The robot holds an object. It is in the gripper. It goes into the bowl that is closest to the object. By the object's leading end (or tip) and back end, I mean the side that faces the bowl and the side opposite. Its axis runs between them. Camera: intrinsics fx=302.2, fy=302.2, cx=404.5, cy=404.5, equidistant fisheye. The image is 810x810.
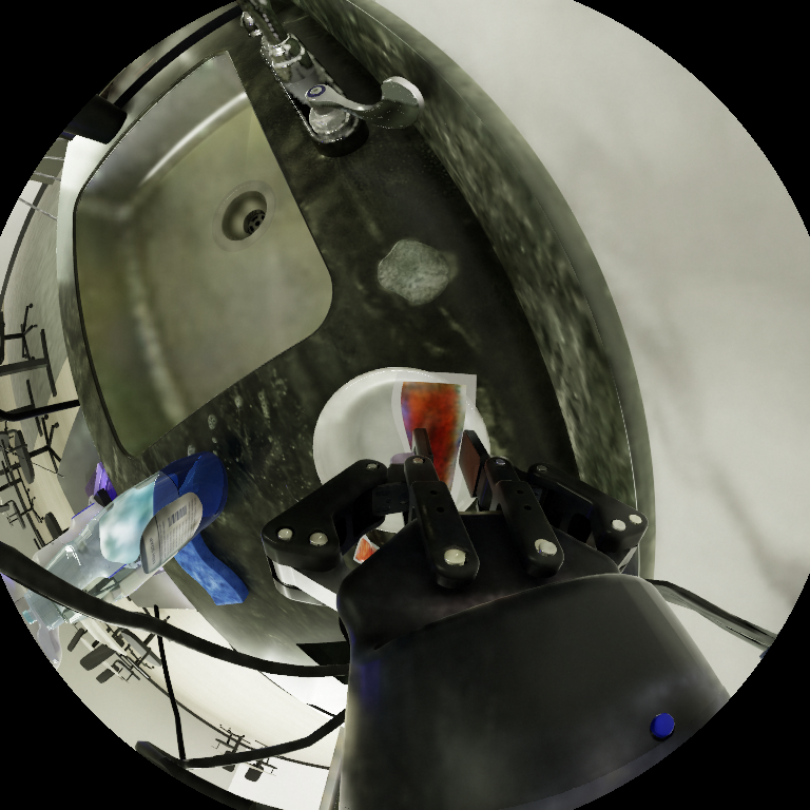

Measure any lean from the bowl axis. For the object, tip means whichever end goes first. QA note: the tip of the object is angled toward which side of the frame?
Left
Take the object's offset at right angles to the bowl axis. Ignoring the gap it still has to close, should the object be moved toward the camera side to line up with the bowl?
No
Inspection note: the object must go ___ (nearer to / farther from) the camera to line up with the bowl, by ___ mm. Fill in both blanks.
Farther from, 14.5 mm
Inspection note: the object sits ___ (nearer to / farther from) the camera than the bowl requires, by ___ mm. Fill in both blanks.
Nearer to, 14.5 mm
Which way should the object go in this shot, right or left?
It should go left.
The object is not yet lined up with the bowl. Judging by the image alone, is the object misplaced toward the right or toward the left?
Toward the right
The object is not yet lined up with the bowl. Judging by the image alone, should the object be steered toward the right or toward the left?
Toward the left
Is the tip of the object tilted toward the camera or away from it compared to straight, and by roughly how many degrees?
Toward the camera, 2°
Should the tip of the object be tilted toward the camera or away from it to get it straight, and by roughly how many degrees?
Away from the camera, 2°
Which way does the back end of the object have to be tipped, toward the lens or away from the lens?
Toward the lens
